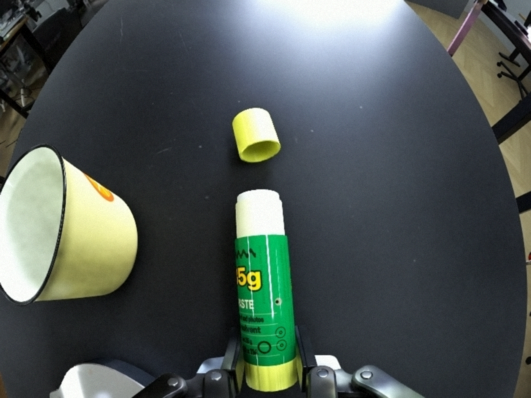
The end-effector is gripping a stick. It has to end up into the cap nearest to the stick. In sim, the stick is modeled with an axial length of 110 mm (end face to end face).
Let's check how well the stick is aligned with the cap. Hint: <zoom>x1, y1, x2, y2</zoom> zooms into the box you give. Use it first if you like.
<zoom>80, 30, 410, 360</zoom>
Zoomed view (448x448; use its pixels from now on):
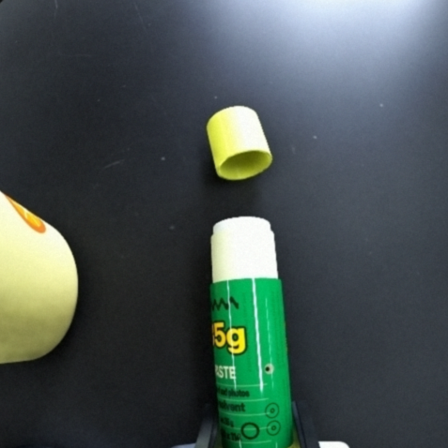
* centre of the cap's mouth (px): (244, 165)
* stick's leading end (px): (241, 225)
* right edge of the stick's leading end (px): (270, 223)
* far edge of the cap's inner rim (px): (247, 177)
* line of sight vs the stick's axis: 72°
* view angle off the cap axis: 61°
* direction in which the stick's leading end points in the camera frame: [-0.07, -0.95, 0.29]
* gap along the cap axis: 37.3 mm
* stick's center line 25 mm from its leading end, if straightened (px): (256, 281)
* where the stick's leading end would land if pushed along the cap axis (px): (223, 154)
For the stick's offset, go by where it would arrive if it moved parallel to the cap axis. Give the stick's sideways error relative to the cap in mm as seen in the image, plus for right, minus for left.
-8.9 mm
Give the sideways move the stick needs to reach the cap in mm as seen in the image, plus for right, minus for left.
+8.9 mm
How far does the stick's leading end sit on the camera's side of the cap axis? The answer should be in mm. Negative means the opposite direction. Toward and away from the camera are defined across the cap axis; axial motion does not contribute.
16.4
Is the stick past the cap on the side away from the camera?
No
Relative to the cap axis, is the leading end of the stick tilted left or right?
right
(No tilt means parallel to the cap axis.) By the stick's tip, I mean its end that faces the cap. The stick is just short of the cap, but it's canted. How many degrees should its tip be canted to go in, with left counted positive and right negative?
+10°
